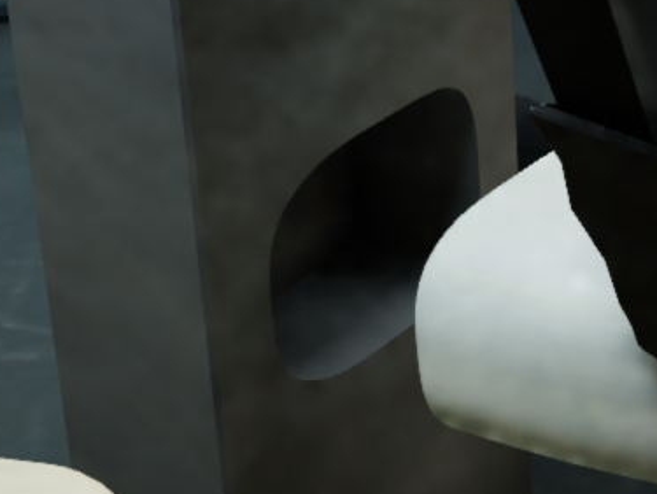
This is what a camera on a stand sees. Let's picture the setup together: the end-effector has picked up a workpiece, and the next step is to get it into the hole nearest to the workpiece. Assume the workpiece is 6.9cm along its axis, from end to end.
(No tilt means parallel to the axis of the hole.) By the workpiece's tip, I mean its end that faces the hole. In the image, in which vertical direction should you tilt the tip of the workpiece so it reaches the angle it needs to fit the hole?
Up
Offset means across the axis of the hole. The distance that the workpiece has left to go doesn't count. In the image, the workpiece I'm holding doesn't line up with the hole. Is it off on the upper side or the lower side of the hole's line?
lower
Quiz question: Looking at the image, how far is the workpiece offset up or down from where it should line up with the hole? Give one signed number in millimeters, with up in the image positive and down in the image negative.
-1.6 mm
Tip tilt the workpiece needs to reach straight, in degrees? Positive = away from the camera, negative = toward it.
-2°
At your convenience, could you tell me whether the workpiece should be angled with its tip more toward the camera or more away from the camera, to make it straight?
Toward
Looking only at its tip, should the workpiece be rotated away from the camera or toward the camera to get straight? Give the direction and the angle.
Toward the camera, 2°
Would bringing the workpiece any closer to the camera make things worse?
No
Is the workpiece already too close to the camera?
No
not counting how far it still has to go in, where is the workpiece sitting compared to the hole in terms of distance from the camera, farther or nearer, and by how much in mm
farther, 0.7 mm
